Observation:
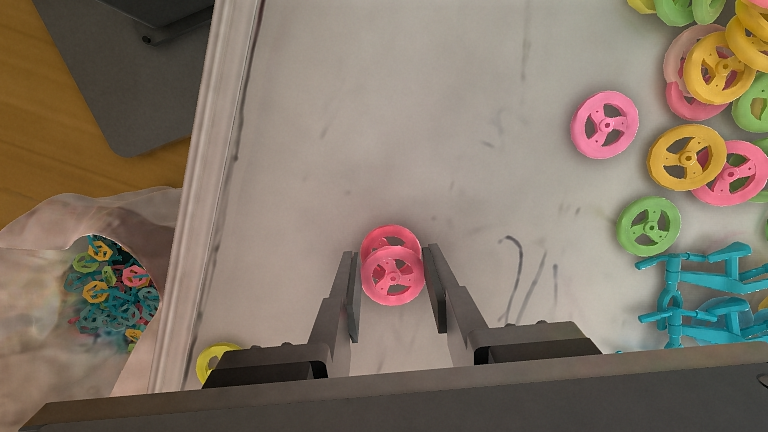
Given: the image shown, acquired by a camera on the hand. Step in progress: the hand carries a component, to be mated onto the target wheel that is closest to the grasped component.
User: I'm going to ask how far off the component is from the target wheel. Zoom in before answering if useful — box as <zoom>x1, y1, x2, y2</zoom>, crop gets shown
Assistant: <zoom>310, 200, 440, 330</zoom>
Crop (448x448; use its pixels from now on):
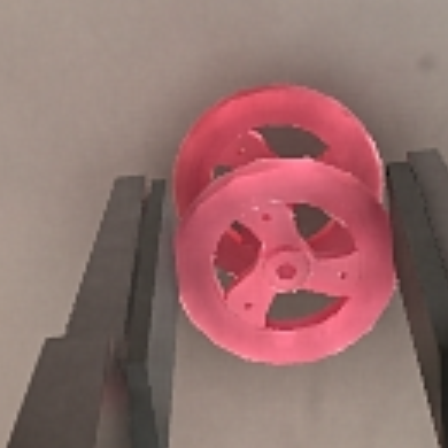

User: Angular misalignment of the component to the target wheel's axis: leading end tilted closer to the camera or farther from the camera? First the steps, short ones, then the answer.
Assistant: Leading end at (284, 253)
10 mm back along its center line: (288, 292)
If it were straight, that would be at (286, 282)
The difference has a component of 9.6 px farther from the camera
At about 7.3 px/mm, that's 9.6 / 7.3 = 1.3 mm
Its back end leans asin(1.3 / 10) = 7° that way, so its leading end points closer to the camera
So: Closer

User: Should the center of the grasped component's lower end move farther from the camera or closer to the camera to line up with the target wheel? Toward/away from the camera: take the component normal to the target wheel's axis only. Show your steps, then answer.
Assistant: Leading end at (284, 253), target wheel at (277, 192)
Gap along the axis ≈ 10.7 mm
Pushed straight on, it lands at (282, 225)
Its miss has a component of 33.8 px farther from the camera
Scale that way ≈ 6.57 px/mm
Offset = 33.8 / 6.57 = 5.1 mm
So: Closer

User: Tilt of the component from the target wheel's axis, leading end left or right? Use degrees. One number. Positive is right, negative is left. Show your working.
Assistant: Leading end at (284, 253)
10 mm back along its center line: (288, 292)
If it were straight, that would be at (286, 282)
The difference has a component of 0.9 px right
At about 7.8 px/mm, that's 0.9 / 7.8 = 0.1 mm
Its back end leans asin(0.1 / 10) = 1° that way, so its leading end points left
So: -1

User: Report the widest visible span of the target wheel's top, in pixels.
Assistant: 207

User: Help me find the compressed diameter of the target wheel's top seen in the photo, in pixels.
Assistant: 195

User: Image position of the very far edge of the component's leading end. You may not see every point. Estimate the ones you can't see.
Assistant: (290, 348)

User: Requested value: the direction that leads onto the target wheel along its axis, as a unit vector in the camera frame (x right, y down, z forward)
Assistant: [0.00, -0.21, 0.98]

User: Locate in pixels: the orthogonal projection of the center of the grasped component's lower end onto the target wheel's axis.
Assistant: (279, 218)
